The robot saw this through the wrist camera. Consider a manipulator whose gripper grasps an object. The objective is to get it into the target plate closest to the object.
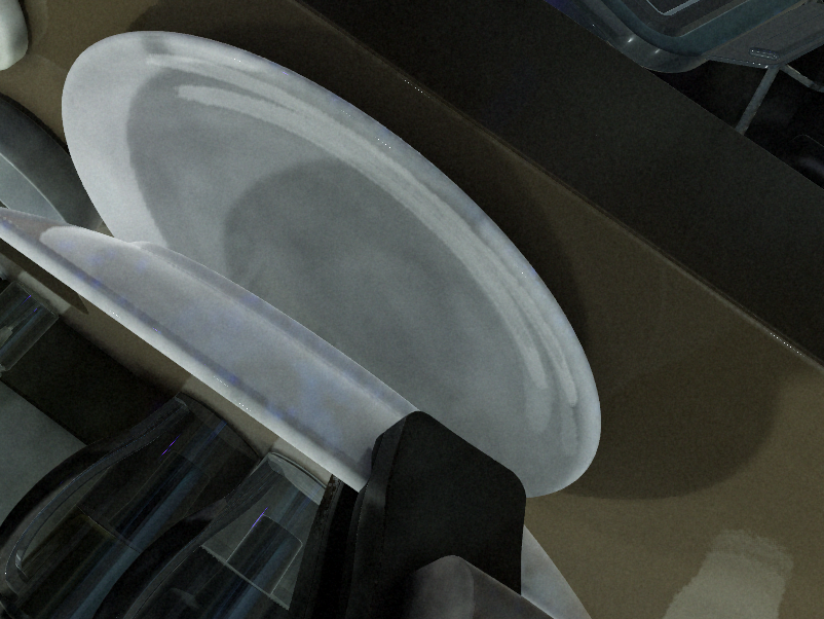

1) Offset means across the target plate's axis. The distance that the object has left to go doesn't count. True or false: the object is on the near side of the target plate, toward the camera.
True

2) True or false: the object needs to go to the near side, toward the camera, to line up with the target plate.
False

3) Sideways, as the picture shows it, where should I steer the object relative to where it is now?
Further left

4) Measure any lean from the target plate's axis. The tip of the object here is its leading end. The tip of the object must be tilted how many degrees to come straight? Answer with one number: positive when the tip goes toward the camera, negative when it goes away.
-11°

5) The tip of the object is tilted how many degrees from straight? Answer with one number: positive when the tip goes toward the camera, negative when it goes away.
+11°
